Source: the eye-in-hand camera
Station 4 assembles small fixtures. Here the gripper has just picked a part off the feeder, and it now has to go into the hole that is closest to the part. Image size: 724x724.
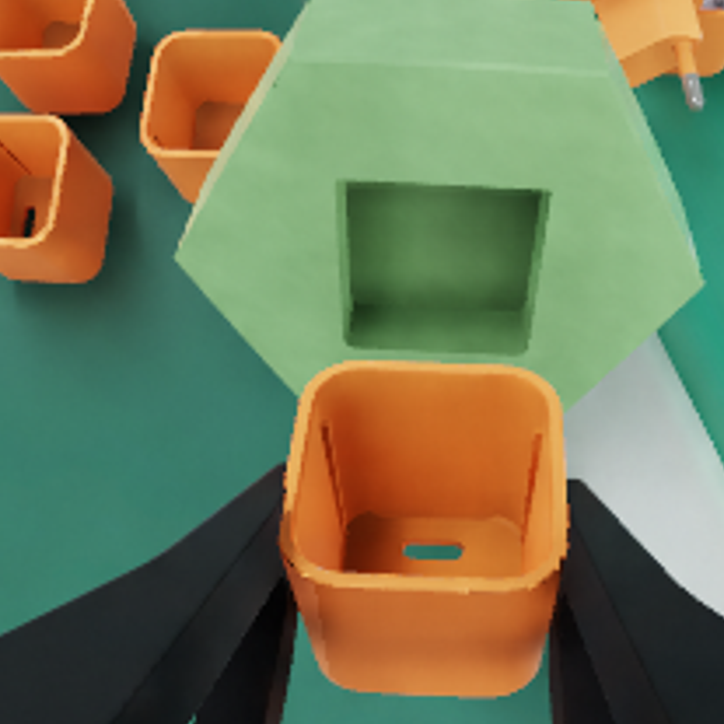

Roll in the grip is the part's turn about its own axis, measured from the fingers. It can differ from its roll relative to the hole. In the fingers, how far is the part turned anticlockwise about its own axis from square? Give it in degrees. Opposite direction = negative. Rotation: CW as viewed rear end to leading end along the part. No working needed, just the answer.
1.5
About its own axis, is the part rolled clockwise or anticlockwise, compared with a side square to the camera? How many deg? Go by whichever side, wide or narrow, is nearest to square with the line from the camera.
anticlockwise, 2.6 deg
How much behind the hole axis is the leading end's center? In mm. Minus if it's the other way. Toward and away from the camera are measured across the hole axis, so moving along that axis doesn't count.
1.8
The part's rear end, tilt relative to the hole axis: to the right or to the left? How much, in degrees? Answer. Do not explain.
left, 0.9 deg
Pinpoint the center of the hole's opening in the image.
(438, 275)
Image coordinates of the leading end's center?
(434, 443)
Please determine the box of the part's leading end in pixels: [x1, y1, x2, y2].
[331, 355, 536, 512]
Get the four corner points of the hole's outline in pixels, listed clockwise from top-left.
(334, 179), (551, 190), (528, 356), (342, 347)
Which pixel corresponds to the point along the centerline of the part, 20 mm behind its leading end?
(426, 567)
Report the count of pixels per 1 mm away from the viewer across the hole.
4.6
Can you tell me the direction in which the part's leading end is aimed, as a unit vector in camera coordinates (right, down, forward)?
[0.01, -0.64, 0.77]
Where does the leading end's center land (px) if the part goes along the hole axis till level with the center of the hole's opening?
(441, 283)
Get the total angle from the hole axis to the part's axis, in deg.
1.8 deg
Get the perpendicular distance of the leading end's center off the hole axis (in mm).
1.9 mm
